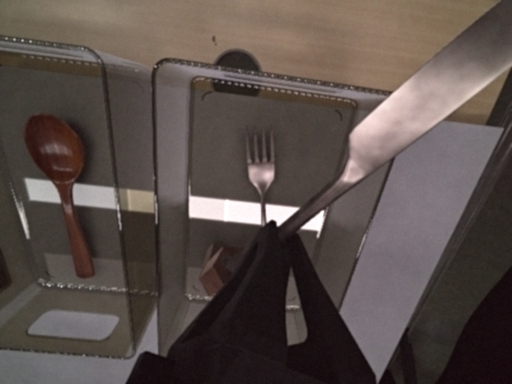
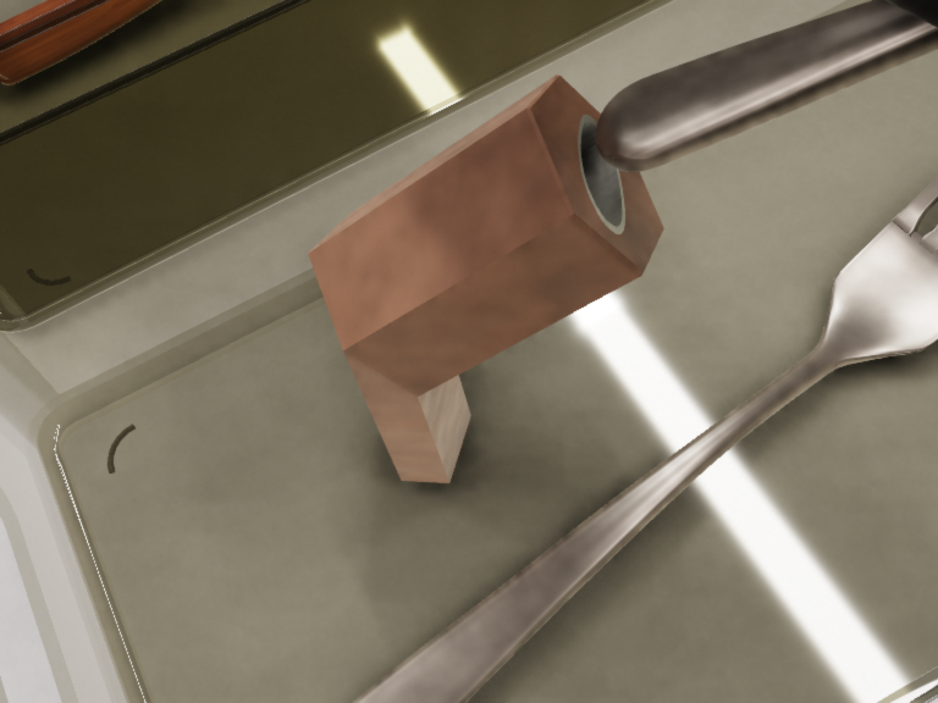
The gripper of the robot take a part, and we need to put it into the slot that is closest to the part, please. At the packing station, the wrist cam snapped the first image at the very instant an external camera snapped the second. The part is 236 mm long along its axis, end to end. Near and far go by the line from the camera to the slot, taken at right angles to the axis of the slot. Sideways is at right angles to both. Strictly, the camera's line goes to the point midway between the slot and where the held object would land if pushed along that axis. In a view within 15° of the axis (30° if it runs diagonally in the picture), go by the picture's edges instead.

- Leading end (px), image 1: [232, 270]
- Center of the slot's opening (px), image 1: [234, 266]
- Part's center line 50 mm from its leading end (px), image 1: [266, 241]
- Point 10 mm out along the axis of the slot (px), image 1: [239, 263]
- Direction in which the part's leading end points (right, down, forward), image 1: [-0.50, 0.58, 0.64]
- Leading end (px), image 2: [596, 143]
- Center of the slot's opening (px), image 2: [600, 171]
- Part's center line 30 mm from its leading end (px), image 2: [783, 68]
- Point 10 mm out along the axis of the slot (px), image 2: [653, 139]
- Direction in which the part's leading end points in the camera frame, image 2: [-0.86, 0.29, 0.42]
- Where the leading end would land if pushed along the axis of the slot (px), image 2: [582, 151]
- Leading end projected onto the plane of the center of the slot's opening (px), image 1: [231, 271]
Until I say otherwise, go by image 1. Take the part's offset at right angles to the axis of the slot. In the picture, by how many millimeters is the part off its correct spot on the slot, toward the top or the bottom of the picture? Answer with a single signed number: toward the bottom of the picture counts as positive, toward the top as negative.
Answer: +4 mm
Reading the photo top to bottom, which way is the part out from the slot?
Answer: Toward the bottom
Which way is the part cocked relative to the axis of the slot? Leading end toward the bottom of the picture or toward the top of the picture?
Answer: Down
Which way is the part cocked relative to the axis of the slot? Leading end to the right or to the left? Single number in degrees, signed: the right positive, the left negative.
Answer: -6.5
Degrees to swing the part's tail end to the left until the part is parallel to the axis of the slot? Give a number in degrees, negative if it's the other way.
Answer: 6.5
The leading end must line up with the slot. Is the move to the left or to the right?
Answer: Right
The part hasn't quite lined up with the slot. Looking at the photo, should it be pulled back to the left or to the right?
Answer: It should be pulled back to the right.
